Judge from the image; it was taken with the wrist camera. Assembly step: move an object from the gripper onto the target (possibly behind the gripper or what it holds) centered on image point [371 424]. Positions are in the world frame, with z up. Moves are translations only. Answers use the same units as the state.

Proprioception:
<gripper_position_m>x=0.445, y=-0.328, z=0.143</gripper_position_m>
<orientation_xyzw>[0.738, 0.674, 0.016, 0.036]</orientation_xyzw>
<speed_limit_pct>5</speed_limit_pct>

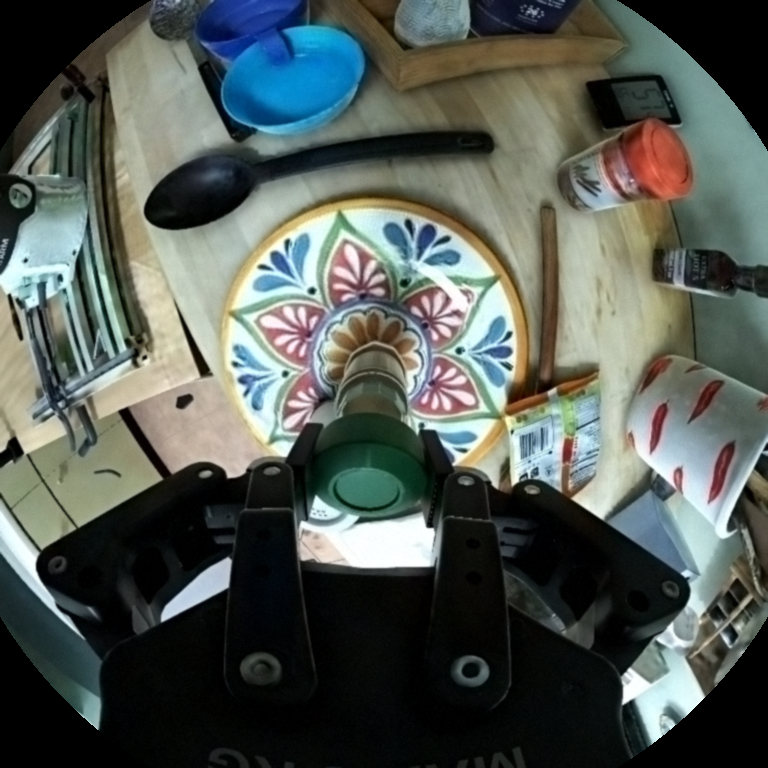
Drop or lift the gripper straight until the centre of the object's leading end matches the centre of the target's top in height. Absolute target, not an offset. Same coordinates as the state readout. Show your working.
Now at x=0.445, y=-0.328, z=0.143
Move by x=0.000, y=0.000, z=-0.036
x: 0.445 + 0.000 = 0.445
y: -0.328 + 0.000 = -0.328
z: 0.143 - 0.036 = 0.107
Answer: x=0.445, y=-0.328, z=0.107
